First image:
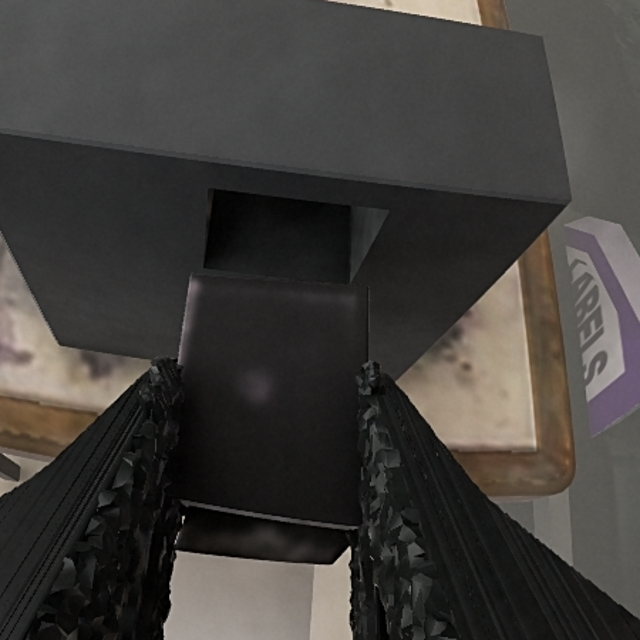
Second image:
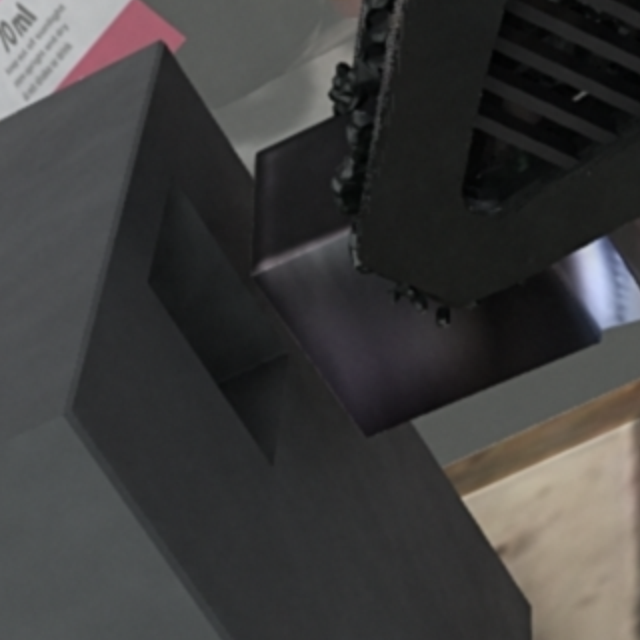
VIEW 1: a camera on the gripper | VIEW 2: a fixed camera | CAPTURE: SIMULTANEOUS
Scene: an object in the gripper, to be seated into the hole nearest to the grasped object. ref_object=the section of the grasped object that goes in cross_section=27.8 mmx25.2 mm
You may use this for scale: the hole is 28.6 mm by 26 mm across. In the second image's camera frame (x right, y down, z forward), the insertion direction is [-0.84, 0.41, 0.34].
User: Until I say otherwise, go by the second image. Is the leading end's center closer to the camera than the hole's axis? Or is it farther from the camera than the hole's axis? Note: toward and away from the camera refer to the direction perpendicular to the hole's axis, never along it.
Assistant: farther
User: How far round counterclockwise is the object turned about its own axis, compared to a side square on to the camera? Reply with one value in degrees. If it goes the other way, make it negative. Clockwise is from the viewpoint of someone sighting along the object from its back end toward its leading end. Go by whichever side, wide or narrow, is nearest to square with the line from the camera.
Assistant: 34
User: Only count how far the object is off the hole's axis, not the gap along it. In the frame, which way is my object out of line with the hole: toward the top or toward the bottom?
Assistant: bottom
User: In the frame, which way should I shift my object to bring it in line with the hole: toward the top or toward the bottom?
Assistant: top
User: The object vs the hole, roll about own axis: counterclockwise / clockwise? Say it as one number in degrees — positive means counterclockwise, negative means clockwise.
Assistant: 8
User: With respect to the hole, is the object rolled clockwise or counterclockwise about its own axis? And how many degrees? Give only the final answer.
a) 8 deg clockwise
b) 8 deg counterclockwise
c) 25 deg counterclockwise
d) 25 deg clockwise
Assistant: b
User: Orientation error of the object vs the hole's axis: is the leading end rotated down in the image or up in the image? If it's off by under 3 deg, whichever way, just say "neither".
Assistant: neither
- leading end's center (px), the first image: (281, 311)
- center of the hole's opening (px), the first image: (287, 242)
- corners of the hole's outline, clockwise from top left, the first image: (208, 187), (389, 210), (349, 285), (203, 268)
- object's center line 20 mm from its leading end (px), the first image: (269, 439)
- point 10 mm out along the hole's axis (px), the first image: (282, 301)
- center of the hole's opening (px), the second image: (221, 318)
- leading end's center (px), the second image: (308, 294)
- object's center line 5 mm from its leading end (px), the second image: (345, 278)
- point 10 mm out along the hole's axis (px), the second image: (293, 285)
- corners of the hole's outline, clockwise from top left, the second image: (171, 175), (288, 351), (273, 468), (147, 282)
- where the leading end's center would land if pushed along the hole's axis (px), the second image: (229, 331)
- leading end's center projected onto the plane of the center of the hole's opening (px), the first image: (286, 248)
